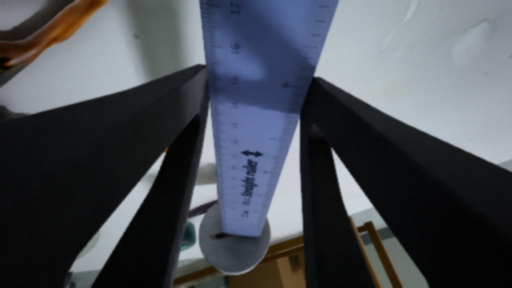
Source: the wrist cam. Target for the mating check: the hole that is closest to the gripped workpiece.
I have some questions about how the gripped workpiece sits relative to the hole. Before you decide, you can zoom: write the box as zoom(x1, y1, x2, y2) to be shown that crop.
zoom(190, 150, 290, 250)
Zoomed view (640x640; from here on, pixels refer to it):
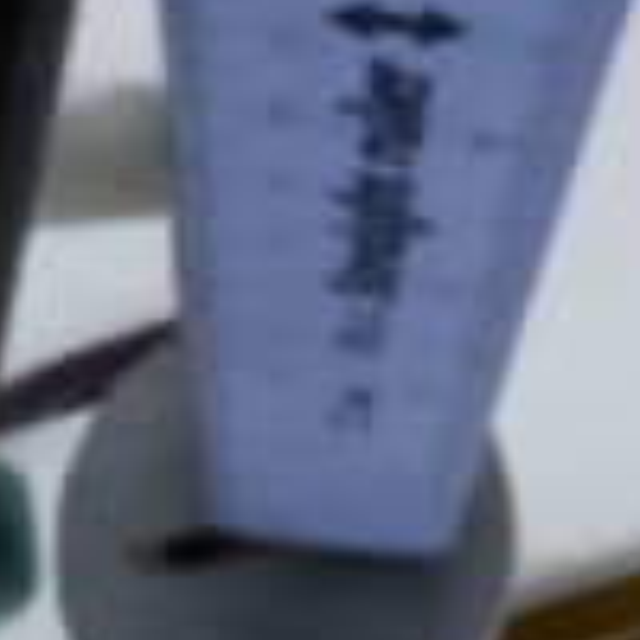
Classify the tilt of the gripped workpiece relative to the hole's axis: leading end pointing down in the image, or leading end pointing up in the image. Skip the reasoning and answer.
down
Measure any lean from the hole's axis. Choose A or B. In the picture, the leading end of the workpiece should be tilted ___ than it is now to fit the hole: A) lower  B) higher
B
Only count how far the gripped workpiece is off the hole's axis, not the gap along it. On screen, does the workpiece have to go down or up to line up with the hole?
Up
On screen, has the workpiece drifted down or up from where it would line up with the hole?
Down
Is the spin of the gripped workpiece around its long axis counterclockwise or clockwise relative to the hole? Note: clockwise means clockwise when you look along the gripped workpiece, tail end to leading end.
clockwise
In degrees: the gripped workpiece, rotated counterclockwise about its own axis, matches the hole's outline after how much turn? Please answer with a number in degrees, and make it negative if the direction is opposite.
19
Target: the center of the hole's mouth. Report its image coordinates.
(287, 527)
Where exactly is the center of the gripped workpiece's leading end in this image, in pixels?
(329, 540)
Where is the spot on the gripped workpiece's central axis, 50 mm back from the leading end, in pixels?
(345, 400)
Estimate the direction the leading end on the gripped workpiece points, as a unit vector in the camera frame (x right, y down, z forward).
[-0.08, 0.59, 0.80]
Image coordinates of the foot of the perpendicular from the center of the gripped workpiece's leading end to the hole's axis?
(287, 525)
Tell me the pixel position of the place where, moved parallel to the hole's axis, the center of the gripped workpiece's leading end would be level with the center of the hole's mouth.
(329, 541)
